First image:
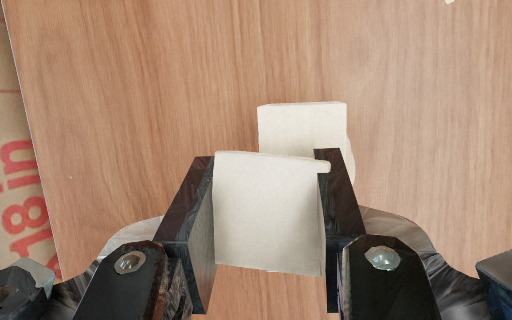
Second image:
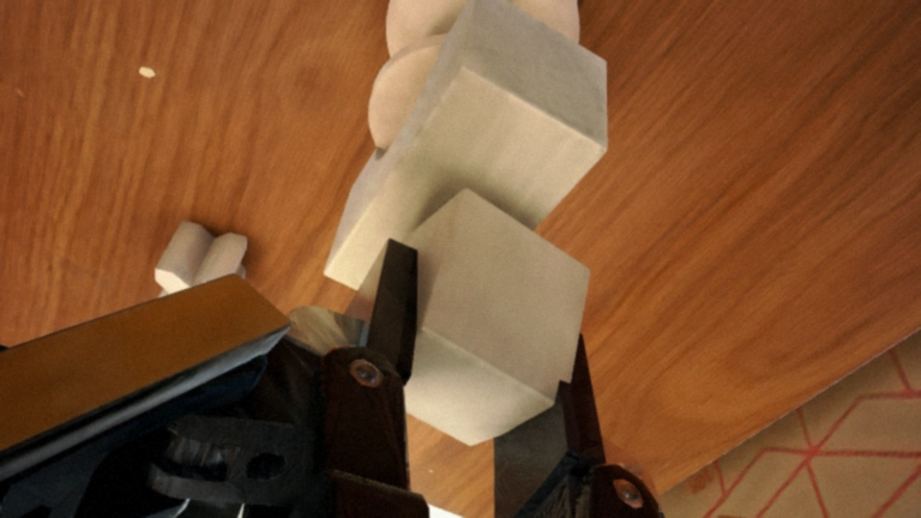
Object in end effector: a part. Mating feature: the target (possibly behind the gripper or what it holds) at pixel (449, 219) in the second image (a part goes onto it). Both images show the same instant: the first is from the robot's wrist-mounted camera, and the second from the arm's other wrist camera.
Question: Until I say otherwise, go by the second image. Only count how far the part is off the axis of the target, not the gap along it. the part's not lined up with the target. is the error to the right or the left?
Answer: to the right

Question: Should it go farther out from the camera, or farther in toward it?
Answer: Farther in toward the camera, 4 mm.

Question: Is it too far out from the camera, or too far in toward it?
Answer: Too far out from the camera, 4 mm.

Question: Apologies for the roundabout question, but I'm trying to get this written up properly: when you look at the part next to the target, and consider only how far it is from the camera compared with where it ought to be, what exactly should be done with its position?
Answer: Move it closer to the camera

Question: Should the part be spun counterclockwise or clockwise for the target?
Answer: Counterclockwise

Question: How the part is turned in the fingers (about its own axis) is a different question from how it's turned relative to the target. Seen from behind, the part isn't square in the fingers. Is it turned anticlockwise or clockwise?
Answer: clockwise

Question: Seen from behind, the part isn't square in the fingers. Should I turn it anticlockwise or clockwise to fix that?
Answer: anticlockwise

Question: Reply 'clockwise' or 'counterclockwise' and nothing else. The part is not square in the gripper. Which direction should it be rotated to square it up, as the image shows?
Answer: counterclockwise

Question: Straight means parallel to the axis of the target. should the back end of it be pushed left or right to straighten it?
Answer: right

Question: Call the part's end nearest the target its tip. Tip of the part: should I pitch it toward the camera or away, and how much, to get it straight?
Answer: Away, 9°
